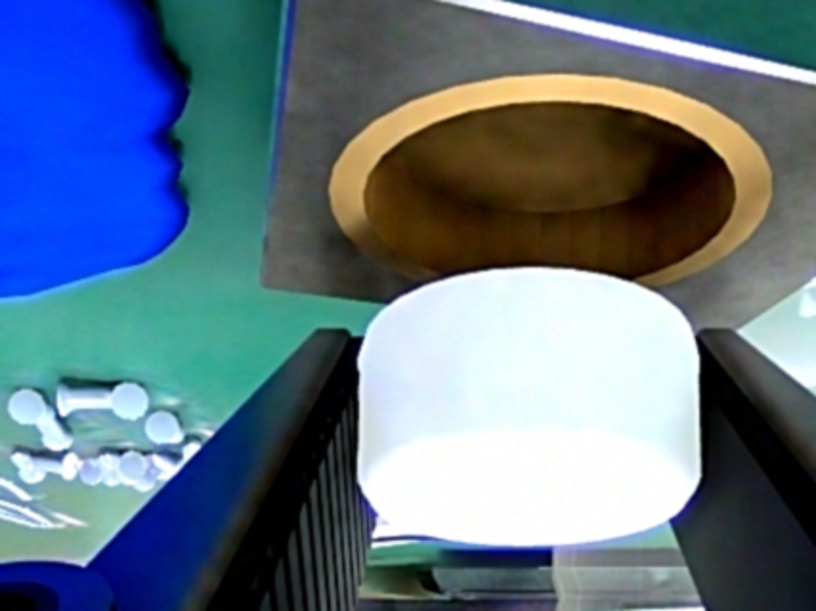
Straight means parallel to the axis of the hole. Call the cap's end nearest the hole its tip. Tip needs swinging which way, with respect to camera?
Toward the camera.

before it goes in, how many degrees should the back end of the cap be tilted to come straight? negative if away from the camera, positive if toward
-6°

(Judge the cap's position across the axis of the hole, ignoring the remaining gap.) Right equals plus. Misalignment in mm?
-2 mm

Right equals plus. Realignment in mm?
2 mm

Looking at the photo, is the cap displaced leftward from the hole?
Yes

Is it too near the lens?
No

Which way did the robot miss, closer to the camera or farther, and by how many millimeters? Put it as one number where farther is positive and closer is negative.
+8 mm

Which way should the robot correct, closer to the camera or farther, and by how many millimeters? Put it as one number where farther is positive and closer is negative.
-8 mm
